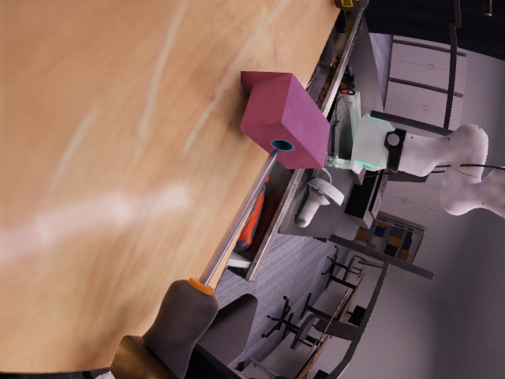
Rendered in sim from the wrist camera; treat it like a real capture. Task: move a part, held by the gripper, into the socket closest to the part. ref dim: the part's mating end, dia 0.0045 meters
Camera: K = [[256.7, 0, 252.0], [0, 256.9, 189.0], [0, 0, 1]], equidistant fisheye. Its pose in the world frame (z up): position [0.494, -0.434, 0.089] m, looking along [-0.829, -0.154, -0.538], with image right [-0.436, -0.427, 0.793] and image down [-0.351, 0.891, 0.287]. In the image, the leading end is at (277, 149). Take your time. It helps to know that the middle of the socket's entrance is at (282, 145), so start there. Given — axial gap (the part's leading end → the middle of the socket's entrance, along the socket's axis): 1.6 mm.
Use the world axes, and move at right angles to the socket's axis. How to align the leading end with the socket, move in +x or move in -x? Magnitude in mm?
+x, 1.2 mm
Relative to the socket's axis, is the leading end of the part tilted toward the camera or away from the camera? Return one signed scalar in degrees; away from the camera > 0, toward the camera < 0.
1
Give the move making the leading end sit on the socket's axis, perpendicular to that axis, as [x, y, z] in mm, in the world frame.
[1.2, -0.6, 2.7]
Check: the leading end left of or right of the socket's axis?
Left
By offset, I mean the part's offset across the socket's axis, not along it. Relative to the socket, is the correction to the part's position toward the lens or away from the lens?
Toward the lens
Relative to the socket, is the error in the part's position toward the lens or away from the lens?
Away from the lens
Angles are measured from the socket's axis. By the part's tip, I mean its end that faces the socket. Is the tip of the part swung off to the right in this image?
Yes.
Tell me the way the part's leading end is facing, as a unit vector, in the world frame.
[-0.14, -0.99, 0.00]
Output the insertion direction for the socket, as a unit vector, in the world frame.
[0.00, -0.98, -0.22]
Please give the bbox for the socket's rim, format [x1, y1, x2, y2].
[272, 140, 292, 150]
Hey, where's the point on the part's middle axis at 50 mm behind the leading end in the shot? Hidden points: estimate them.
(223, 243)
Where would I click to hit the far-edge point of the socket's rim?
(281, 149)
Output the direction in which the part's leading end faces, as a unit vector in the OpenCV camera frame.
[0.48, -0.84, 0.27]
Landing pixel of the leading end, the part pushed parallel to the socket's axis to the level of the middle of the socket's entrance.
(277, 146)
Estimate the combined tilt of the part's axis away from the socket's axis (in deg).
15°
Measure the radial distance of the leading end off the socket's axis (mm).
3.0 mm
